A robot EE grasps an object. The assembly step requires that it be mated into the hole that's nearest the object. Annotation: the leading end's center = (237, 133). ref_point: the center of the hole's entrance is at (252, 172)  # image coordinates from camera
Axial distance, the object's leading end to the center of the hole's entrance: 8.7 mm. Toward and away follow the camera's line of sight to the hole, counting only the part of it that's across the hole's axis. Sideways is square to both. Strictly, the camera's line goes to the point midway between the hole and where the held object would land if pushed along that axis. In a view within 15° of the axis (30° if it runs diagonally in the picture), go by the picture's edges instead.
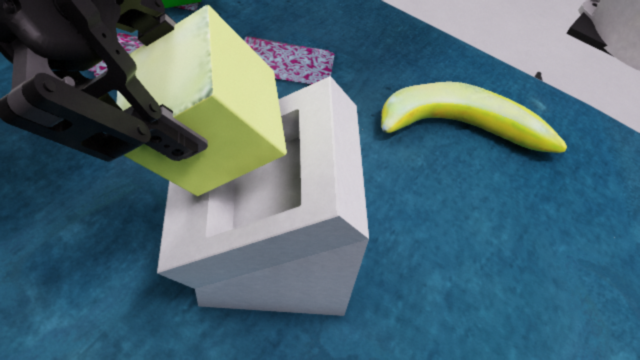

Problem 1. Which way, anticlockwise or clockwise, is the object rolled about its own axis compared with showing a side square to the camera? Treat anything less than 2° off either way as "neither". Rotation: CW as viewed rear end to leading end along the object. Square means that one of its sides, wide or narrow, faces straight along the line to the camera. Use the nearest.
Clockwise
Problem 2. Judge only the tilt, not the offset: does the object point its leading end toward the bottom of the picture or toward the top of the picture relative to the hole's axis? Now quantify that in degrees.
Up, 1°
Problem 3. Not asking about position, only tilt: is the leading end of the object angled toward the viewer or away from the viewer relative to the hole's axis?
Away
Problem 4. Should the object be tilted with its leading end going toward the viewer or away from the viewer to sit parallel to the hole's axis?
Toward
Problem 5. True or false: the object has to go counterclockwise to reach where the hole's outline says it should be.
False.
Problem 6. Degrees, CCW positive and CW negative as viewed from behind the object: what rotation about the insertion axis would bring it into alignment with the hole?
-6°
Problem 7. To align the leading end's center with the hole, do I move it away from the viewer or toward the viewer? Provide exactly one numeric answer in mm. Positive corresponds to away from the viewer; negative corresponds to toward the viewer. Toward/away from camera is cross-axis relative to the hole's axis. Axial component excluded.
-27
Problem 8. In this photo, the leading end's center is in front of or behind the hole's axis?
Behind
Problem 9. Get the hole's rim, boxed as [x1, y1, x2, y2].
[205, 108, 301, 238]
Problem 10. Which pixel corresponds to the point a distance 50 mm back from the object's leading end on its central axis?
(185, 93)
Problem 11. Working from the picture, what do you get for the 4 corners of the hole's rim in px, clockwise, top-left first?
(213, 145), (299, 108), (301, 205), (205, 238)
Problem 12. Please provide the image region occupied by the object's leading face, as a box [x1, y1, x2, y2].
[194, 70, 287, 197]
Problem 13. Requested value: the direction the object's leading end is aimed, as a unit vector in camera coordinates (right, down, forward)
[0.49, 0.40, 0.77]
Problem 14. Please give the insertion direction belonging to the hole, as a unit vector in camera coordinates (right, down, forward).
[0.52, 0.44, 0.73]
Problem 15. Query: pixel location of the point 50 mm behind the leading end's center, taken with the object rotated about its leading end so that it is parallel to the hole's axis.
(183, 90)
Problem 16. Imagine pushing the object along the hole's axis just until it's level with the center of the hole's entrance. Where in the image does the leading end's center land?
(245, 139)
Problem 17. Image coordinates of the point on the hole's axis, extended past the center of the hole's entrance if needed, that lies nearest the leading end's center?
(244, 166)
